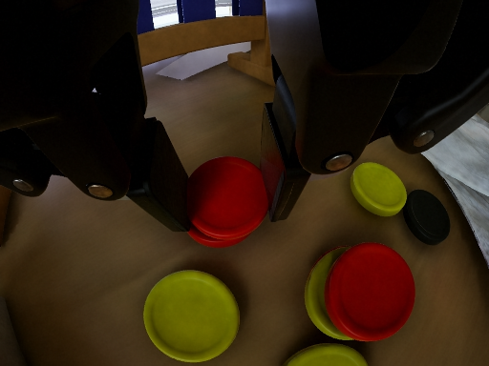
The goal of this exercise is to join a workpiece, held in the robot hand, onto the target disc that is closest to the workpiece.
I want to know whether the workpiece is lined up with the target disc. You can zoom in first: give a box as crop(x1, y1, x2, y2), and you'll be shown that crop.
crop(160, 110, 330, 280)
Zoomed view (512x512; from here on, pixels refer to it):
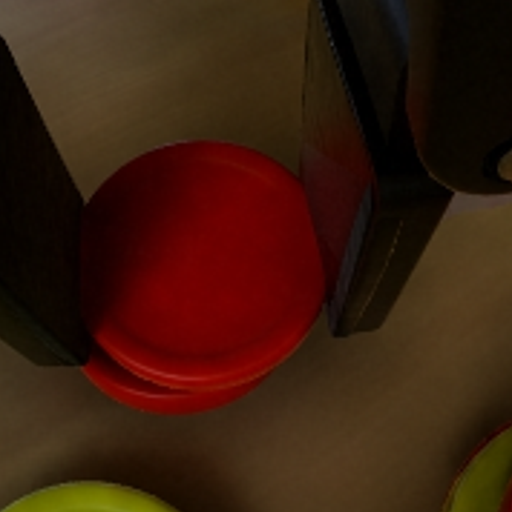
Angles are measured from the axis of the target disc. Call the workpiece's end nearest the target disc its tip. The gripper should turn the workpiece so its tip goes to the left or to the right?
So the tip goes to the left.
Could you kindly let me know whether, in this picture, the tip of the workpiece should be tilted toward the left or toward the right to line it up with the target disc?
The tip should be tilted toward the left.
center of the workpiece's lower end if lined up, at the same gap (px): [172, 270]
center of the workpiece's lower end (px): [201, 267]
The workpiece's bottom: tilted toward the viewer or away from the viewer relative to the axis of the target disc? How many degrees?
16° away
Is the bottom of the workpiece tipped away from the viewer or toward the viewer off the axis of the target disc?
away
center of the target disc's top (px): [176, 289]
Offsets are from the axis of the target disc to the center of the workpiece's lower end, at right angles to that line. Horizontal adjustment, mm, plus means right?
-4 mm
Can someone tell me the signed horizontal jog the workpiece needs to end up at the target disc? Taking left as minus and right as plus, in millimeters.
-4 mm
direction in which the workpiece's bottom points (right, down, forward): [0.01, 0.42, 0.91]
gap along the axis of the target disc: 4 mm
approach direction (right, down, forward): [0.01, 0.65, 0.76]
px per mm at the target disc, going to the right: 7.6
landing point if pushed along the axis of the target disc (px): [203, 286]
